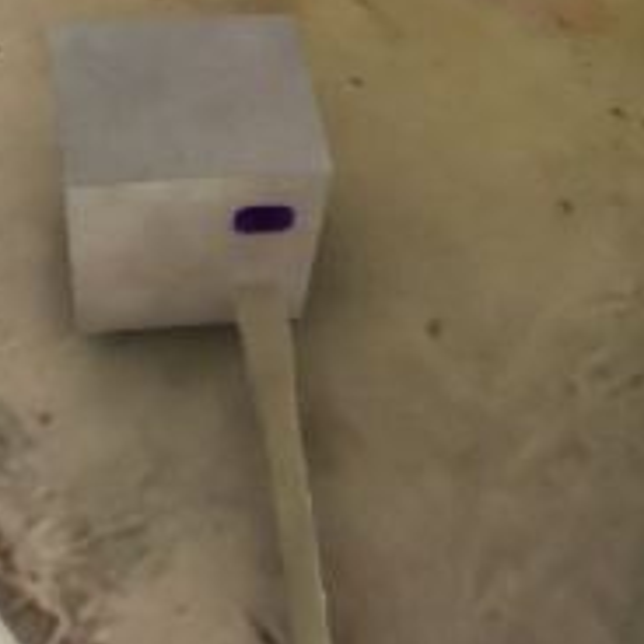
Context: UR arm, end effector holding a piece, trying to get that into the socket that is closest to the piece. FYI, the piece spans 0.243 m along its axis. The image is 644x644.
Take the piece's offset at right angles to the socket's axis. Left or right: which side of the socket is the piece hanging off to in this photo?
left
